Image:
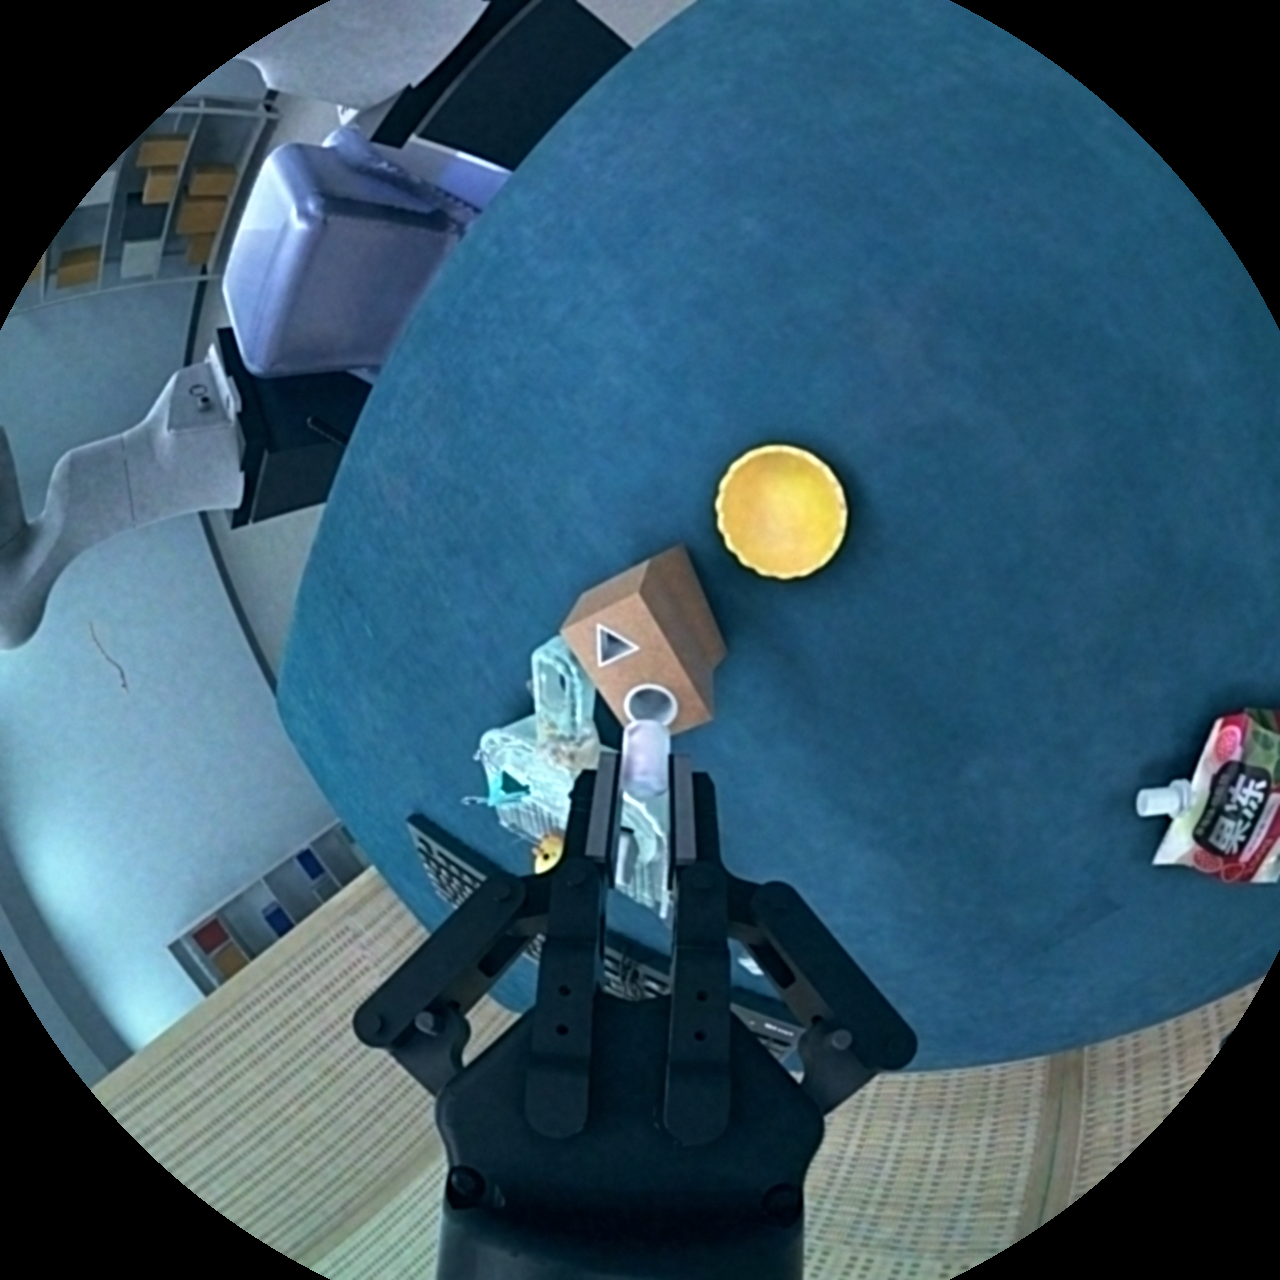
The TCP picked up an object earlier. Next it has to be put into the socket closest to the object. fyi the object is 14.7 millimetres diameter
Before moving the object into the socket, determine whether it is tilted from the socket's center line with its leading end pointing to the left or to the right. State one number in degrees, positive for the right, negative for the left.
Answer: -7

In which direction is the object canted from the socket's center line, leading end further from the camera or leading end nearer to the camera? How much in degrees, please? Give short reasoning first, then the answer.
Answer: Leading end at (647, 730)
20 mm back along its center line: (644, 785)
If it were straight, that would be at (639, 770)
The difference has a component of 18.0 px further from the camera
At about 2.43 px/mm, that's 18.0 / 2.43 = 7.4 mm
Its tail end leans asin(7.4 / 20) = 22° that way, so its leading end points nearer to the camera
So: nearer, 22 degrees
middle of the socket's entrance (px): (650, 707)
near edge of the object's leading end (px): (650, 718)
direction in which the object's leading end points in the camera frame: [0.04, -0.75, 0.66]
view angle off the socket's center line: 35 degrees
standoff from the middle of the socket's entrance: 13.5 mm
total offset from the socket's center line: 0.2 mm
